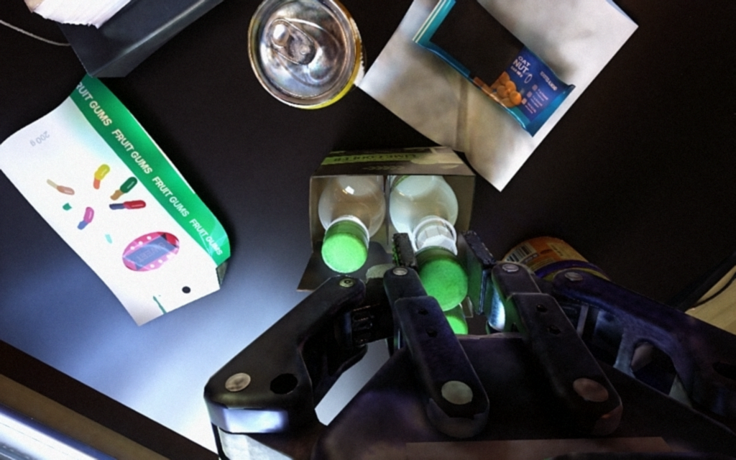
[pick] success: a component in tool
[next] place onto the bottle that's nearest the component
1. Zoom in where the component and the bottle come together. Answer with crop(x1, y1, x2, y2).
crop(330, 180, 470, 320)
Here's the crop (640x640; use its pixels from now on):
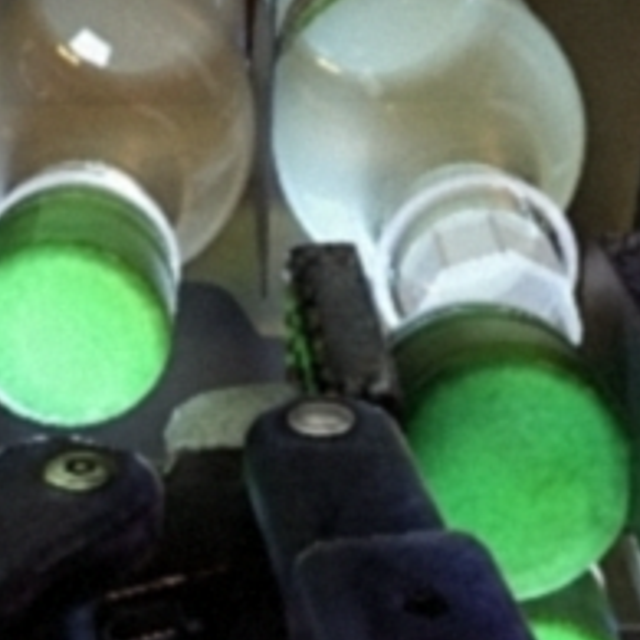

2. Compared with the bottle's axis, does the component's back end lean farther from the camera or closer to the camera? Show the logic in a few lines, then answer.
If it were straight, the component would be seen about 30° from end-on
It's seen about 19° from end-on
Its back end leans 30 - 19 = 11° closer to the camera, so its leading end points farther from the camera
Answer: closer

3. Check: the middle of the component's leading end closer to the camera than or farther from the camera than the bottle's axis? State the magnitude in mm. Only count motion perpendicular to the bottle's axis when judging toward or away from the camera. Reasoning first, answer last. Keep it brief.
Leading end at (470, 422), bottle at (496, 329)
Gap along the axis ≈ 31.9 mm
Pushed straight on, it lands at (433, 291)
Its miss has a component of 54.9 px closer to the camera
Scale that way ≈ 7.55 px/mm
Offset = 54.9 / 7.55 = 7.3 mm
Answer: closer, 7.3 mm

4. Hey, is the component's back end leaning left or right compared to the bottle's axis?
right

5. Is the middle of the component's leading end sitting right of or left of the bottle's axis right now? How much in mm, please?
left, 5.7 mm

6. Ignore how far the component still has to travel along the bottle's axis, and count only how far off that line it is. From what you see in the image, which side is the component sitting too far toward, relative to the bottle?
The left
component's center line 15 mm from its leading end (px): (499, 468)
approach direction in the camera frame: [0.02, -0.38, 0.92]
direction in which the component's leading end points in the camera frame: [0.00, -0.18, 0.98]
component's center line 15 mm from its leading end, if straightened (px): (493, 500)
